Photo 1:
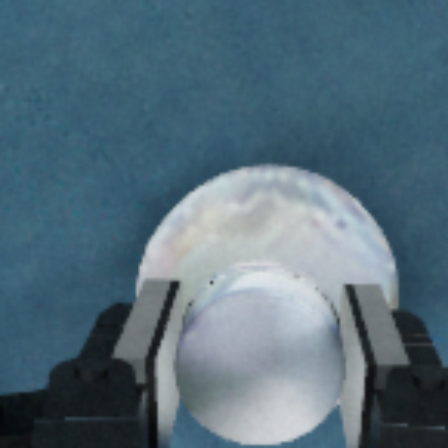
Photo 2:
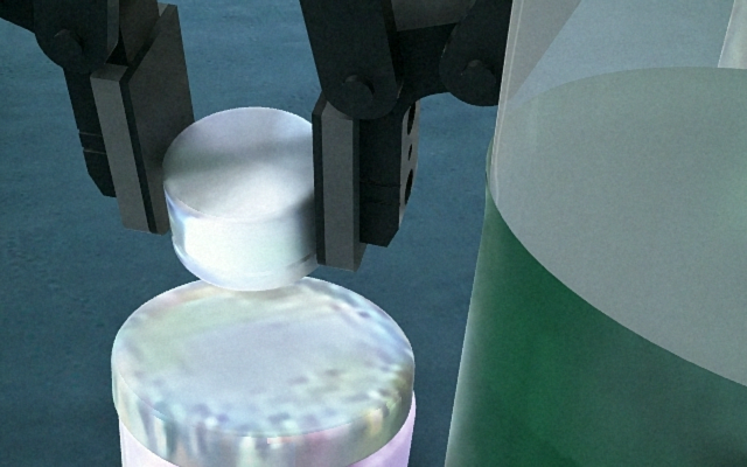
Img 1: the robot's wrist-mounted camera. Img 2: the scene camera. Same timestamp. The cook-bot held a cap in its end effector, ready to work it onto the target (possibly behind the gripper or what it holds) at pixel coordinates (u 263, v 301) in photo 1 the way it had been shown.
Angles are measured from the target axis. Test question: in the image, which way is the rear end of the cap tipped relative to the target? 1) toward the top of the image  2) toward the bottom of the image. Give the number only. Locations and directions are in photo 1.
2

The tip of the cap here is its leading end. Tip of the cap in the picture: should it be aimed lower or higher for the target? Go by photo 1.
lower

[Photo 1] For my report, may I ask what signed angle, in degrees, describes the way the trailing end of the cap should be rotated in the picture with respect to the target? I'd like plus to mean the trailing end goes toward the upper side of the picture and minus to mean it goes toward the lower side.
+16°

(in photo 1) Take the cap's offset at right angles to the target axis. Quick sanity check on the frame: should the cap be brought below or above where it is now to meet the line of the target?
Above

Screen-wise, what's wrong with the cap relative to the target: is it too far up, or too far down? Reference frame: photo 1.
It's too far down on the screen.
